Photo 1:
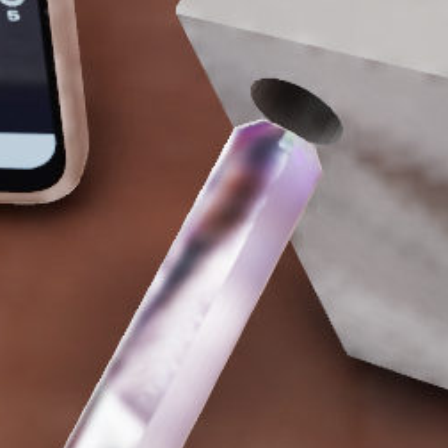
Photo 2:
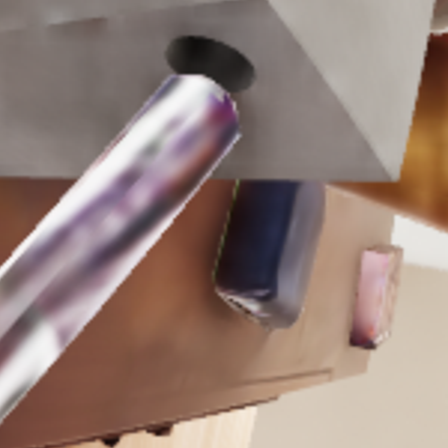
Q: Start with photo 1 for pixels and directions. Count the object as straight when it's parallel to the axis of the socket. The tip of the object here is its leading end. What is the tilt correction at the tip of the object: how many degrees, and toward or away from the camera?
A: 20° away from the camera
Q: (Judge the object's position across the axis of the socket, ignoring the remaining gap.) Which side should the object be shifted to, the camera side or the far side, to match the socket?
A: The far side, 1.7 mm.
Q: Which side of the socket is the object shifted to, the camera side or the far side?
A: The camera side, 1.7 mm.
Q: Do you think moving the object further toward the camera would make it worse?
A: Yes
